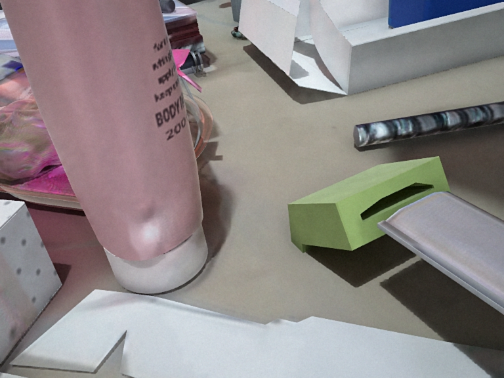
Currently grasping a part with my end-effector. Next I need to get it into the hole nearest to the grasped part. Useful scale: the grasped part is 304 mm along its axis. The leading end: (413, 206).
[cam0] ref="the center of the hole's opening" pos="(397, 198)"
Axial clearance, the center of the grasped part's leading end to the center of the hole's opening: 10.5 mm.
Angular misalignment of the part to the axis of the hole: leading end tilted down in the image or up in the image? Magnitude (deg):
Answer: up, 26°
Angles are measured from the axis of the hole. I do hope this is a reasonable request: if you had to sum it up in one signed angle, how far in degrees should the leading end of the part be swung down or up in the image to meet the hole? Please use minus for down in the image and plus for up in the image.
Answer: -26°
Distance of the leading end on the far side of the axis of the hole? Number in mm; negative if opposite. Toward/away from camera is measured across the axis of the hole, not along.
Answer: -2
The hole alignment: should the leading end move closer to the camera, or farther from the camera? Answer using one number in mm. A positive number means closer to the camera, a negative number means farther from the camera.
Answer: -2
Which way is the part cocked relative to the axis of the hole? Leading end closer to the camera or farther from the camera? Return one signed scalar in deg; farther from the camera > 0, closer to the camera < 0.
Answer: -11
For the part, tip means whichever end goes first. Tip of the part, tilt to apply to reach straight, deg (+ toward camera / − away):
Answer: -11°
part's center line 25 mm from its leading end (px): (475, 242)
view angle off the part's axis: 54°
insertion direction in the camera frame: [-0.36, 0.04, 0.93]
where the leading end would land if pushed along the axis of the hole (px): (394, 206)
